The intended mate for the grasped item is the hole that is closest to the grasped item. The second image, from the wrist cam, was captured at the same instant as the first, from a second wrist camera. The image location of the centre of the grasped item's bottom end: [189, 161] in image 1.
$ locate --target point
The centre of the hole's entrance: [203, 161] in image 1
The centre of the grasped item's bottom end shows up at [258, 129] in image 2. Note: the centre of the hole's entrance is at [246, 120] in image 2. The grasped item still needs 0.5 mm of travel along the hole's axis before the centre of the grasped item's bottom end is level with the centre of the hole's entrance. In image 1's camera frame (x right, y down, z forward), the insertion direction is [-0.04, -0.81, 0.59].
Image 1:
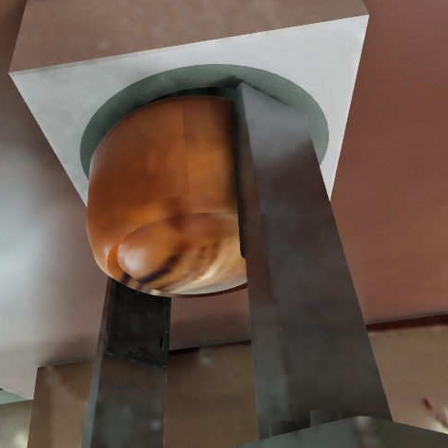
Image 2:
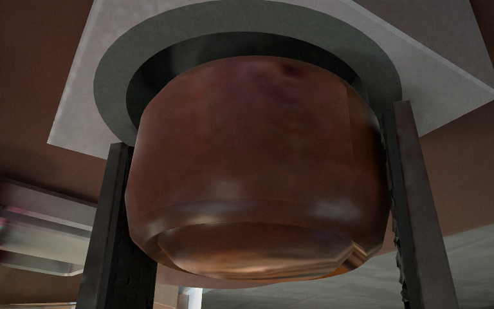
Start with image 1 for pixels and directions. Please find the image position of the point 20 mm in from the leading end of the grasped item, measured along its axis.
[193, 209]
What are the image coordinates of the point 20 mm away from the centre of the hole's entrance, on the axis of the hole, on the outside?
[208, 208]
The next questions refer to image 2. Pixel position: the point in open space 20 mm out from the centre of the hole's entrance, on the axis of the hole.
[244, 183]
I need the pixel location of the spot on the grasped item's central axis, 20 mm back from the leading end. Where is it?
[256, 190]
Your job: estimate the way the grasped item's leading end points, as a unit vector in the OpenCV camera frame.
[0.04, -0.87, 0.49]
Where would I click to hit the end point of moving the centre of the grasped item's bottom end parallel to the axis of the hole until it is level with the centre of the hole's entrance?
[258, 128]
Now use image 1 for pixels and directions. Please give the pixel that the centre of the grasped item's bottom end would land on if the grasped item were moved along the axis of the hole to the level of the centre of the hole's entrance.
[189, 160]
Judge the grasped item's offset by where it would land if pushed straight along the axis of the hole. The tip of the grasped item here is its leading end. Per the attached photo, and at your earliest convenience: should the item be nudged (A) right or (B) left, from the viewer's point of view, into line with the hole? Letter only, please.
A
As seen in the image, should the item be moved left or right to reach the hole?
Right
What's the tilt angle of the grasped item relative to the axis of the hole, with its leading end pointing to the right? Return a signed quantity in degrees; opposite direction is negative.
-1
